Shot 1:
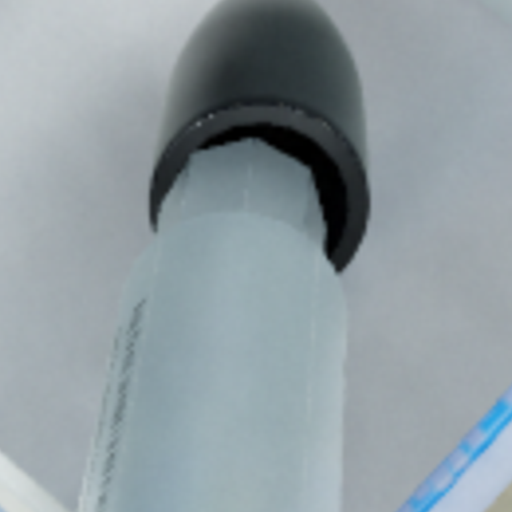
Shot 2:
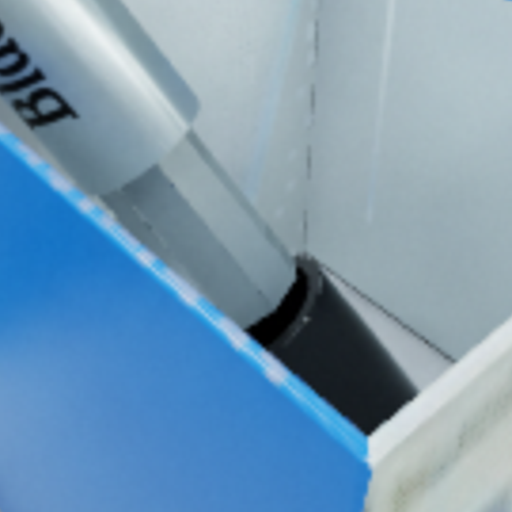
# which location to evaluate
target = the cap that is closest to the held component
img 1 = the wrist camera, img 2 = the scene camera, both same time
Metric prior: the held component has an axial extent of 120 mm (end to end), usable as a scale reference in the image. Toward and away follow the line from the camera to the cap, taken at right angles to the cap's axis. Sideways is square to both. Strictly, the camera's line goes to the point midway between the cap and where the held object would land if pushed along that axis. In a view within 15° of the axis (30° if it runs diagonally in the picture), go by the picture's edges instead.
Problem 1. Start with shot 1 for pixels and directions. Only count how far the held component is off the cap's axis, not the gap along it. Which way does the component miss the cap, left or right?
left
